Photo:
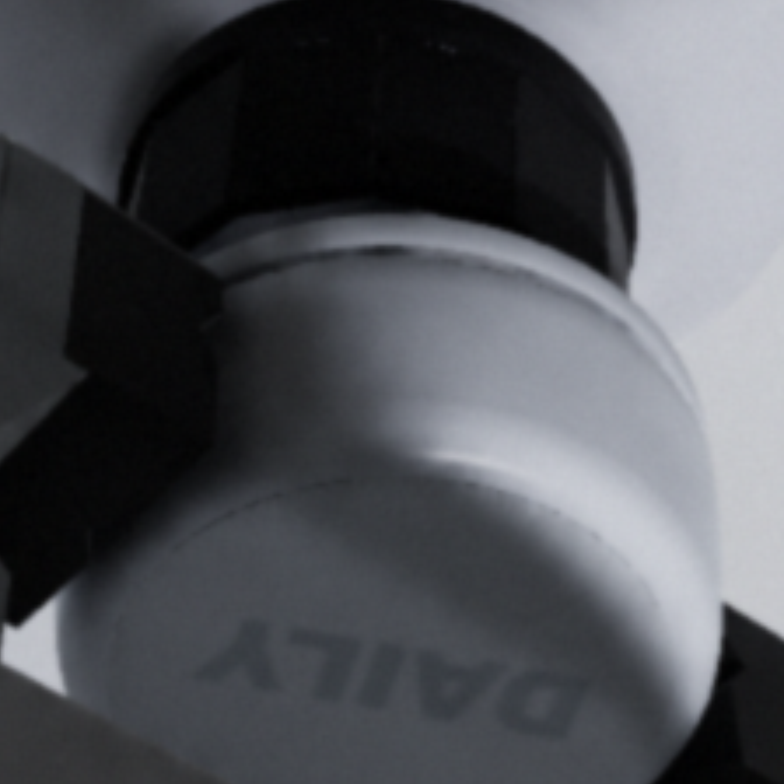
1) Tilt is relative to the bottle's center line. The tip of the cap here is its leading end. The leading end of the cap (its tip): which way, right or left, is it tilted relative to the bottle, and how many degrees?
Left, 3°

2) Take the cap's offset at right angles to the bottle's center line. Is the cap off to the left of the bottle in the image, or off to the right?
It's off to the right.

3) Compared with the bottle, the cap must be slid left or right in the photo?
Left

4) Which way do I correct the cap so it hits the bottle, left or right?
left

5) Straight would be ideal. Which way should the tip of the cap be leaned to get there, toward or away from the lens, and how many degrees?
Toward the lens, 4°
